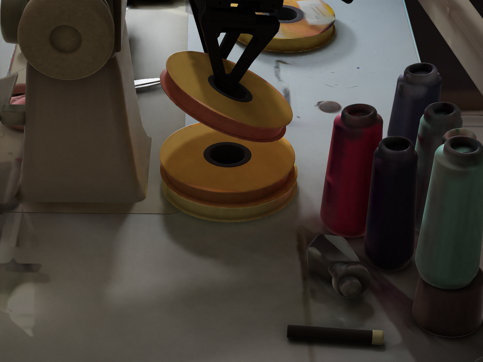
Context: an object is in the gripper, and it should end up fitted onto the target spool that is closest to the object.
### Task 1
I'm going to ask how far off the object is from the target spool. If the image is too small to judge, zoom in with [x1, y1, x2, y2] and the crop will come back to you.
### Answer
[110, 0, 370, 260]
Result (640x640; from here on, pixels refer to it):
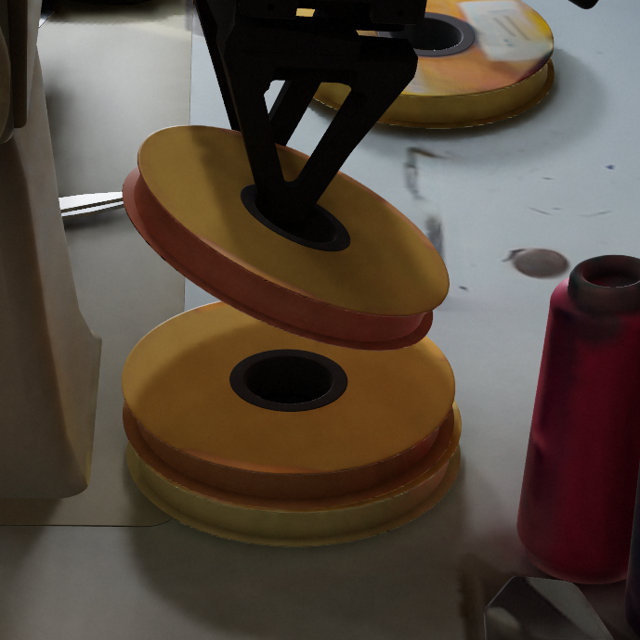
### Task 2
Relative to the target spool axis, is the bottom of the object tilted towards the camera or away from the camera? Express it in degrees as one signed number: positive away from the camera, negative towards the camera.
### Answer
-5
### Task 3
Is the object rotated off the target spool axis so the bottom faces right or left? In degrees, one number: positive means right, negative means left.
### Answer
-23
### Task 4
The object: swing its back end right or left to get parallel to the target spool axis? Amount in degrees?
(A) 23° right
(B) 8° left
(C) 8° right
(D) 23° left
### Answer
D
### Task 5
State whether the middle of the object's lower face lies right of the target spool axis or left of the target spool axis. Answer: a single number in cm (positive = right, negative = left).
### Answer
-0.47
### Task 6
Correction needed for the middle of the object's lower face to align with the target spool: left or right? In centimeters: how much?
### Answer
right, 0.47 cm
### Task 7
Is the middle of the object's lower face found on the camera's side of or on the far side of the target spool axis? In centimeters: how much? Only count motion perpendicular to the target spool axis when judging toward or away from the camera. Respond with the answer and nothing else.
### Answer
far side, 0.49 cm
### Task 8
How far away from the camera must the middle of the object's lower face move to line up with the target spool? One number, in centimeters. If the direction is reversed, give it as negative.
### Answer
-0.49
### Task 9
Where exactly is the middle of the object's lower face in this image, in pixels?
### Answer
[278, 253]
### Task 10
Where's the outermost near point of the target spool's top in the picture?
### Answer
[286, 472]
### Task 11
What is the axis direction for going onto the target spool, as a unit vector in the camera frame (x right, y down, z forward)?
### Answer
[-0.03, 0.84, 0.54]
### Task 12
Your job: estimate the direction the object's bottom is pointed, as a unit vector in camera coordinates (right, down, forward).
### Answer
[-0.42, 0.80, 0.42]
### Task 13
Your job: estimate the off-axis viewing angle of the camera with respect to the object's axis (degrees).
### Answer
67°
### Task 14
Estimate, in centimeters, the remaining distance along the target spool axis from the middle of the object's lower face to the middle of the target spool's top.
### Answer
4.92 cm
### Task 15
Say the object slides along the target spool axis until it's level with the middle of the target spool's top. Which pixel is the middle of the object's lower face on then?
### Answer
[275, 371]
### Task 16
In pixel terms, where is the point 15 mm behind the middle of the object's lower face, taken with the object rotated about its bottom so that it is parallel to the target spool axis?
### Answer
[279, 216]
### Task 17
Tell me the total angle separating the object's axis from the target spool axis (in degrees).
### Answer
24°
